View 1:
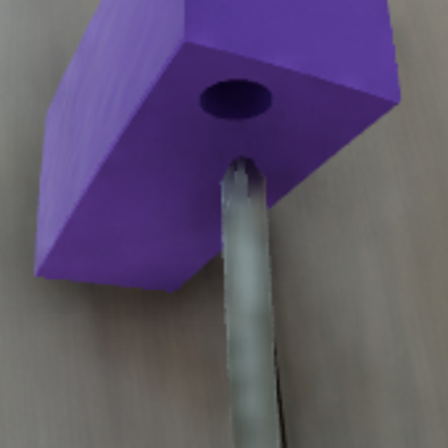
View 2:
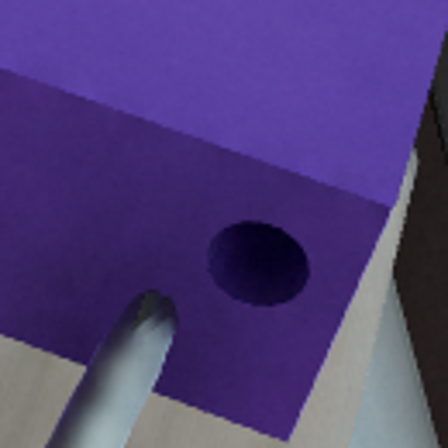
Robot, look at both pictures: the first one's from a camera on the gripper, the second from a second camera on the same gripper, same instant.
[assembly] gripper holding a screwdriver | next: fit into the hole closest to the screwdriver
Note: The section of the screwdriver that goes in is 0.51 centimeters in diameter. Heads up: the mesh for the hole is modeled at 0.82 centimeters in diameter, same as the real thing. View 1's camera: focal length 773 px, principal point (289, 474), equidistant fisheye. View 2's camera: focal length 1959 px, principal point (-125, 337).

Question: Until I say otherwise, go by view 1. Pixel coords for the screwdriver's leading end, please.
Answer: (242, 157)
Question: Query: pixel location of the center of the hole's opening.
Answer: (236, 100)
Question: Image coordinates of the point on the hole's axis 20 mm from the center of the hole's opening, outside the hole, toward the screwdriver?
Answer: (240, 260)
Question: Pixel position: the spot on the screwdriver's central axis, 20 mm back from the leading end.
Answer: (248, 317)
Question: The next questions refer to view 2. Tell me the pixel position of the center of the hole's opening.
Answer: (257, 264)
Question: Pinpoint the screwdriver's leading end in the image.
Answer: (160, 297)
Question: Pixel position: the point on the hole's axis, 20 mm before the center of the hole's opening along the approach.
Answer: (199, 424)
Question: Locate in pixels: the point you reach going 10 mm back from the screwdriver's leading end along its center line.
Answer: (120, 375)
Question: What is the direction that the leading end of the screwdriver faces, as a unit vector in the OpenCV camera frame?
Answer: [0.41, -0.61, 0.68]
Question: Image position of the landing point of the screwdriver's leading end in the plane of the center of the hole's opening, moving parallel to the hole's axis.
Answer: (171, 272)
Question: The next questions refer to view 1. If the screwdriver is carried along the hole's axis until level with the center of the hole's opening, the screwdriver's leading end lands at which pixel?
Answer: (241, 133)
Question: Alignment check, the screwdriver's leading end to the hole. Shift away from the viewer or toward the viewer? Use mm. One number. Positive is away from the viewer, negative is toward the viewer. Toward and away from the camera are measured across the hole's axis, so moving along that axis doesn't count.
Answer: -7.2
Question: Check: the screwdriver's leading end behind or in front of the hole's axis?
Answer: behind
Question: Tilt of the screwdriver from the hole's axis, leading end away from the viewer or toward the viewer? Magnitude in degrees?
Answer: 3.9° toward
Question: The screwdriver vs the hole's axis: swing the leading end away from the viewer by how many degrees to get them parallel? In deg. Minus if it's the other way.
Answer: 3.9
